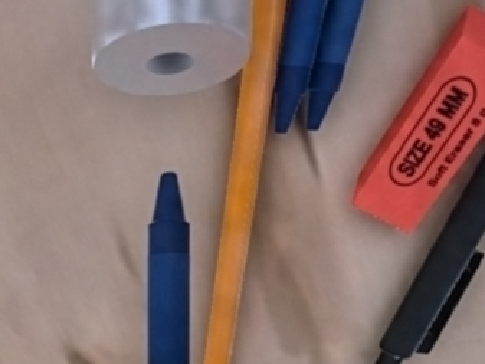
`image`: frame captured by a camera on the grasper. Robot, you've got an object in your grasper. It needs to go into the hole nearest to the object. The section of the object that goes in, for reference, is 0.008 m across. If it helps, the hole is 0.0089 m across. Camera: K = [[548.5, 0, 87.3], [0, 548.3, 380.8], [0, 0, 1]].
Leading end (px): [168, 173]
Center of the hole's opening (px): [170, 64]
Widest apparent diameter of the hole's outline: 49 px
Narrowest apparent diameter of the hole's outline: 22 px
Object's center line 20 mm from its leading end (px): [168, 282]
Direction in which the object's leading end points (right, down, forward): [-0.02, -0.99, -0.13]
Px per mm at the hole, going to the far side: 2.5
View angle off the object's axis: 77°
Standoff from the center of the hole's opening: 19.8 mm
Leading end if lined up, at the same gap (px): [170, 175]
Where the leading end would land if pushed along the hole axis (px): [167, 60]

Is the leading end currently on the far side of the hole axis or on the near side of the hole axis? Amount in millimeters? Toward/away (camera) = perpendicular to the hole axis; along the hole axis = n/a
1.6 mm to the near side

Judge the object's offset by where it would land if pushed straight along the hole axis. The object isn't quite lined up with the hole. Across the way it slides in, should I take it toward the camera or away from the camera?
away
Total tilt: 1°
